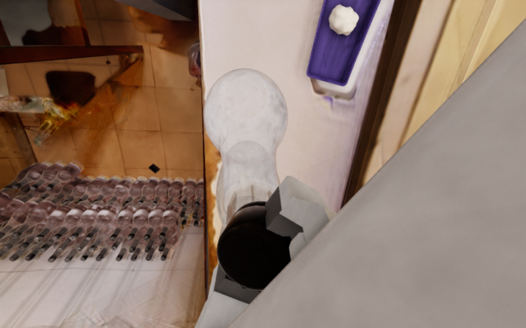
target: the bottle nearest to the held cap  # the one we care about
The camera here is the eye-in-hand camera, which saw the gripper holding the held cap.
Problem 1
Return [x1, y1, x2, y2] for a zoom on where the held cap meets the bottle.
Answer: [200, 170, 320, 290]
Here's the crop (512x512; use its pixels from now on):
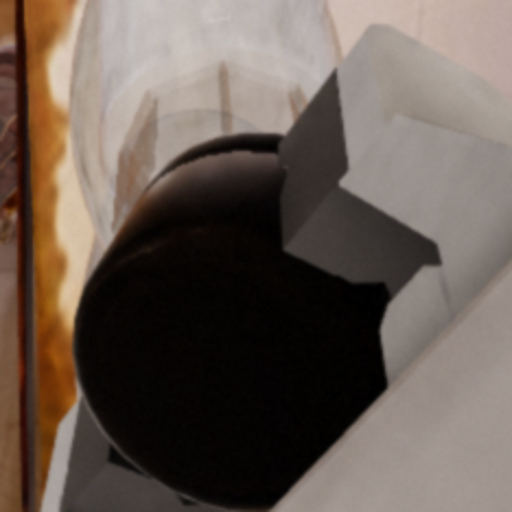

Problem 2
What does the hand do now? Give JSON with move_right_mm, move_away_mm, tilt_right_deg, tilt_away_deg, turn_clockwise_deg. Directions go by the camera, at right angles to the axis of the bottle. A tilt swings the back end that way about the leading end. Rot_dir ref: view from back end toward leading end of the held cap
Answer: {"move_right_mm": -4.2, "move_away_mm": 0.2, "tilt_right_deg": 16, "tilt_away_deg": 11, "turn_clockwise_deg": 0}
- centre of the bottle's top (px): (229, 226)
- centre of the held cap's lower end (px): (272, 265)
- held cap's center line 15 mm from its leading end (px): (237, 362)
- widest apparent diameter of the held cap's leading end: 298 px
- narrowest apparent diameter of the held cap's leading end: 248 px
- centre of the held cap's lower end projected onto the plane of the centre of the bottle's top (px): (267, 221)
